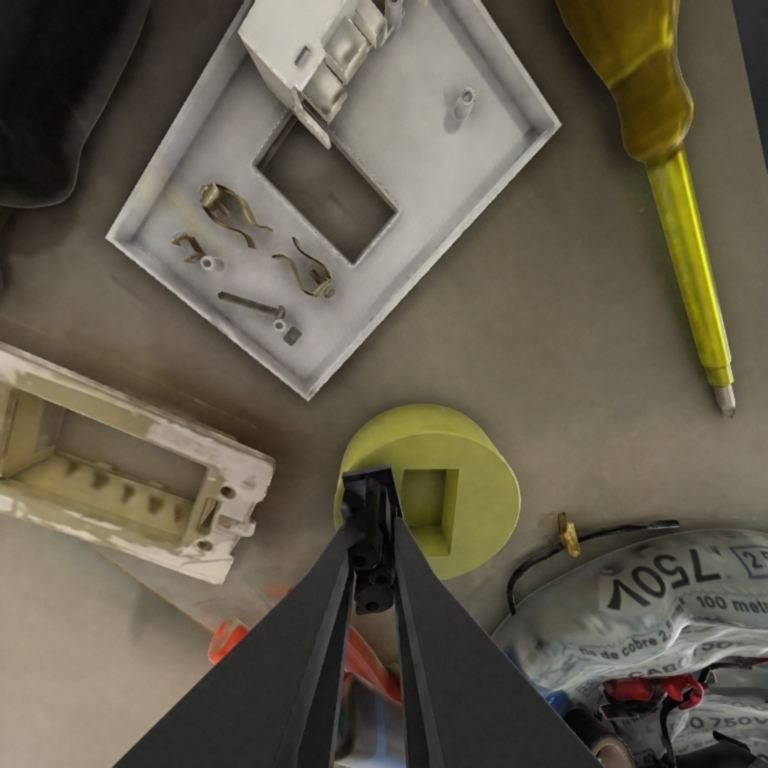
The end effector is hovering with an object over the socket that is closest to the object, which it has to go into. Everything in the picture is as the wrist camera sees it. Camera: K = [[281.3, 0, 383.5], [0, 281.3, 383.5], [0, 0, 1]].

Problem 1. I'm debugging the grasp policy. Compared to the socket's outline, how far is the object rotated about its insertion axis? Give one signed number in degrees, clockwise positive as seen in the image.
-12°
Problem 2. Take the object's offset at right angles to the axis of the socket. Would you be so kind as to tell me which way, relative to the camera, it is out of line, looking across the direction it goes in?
Toward the camera
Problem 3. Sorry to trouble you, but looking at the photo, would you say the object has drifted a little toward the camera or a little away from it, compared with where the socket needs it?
toward
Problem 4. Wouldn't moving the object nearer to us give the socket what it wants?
No
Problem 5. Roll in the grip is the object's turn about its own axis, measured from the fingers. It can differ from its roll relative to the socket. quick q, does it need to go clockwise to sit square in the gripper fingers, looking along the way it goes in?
yes
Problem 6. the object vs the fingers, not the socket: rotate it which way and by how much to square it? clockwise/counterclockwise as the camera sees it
clockwise, 12°
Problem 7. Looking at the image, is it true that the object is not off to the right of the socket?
Yes
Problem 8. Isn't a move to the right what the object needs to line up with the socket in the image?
Yes
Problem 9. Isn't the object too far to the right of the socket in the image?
No
